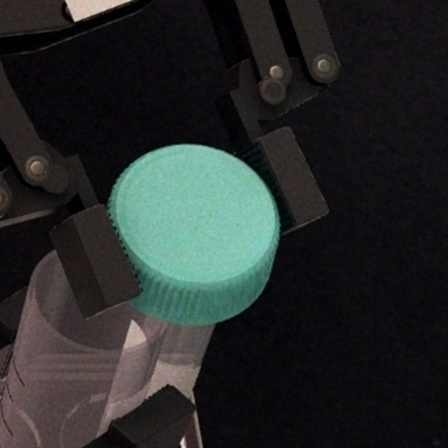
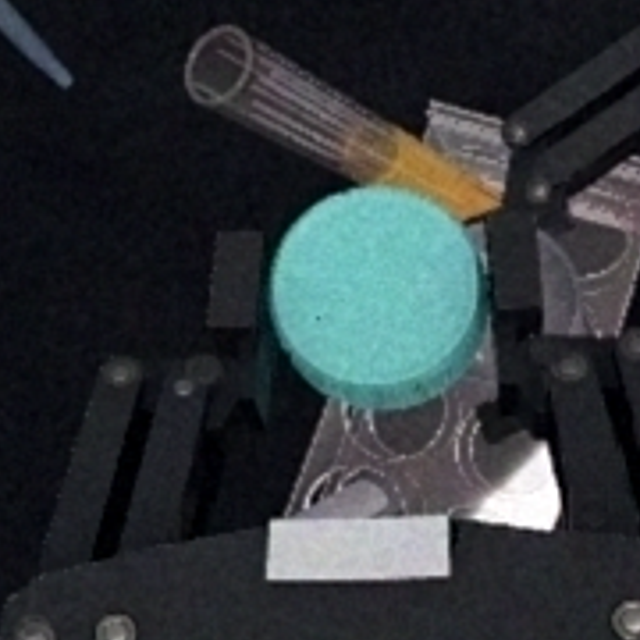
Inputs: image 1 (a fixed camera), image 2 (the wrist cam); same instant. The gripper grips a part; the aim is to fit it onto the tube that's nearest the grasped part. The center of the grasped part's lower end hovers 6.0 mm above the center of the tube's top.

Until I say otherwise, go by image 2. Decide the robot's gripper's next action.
Swing the part's top 6° left and 6° toward the bottom of the picture, pivoting on its leading end. Shift the part 17.9 mm right and 0.9 mm toward the top of the picture. Then push it straight on.
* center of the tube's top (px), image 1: x=101, y=296
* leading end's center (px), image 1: x=185, y=249
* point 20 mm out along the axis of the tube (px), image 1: x=119, y=231
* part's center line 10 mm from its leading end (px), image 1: x=192, y=223
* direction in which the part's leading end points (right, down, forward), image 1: [-0.20, 0.52, 0.83]
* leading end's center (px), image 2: x=383, y=306
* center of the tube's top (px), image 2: x=497, y=302
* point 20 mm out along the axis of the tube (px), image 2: x=484, y=284
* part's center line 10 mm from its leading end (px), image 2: x=377, y=291
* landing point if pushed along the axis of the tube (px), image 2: x=390, y=311
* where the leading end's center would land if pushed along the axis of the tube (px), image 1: x=179, y=269

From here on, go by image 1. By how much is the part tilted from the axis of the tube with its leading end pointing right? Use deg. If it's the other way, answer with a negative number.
1
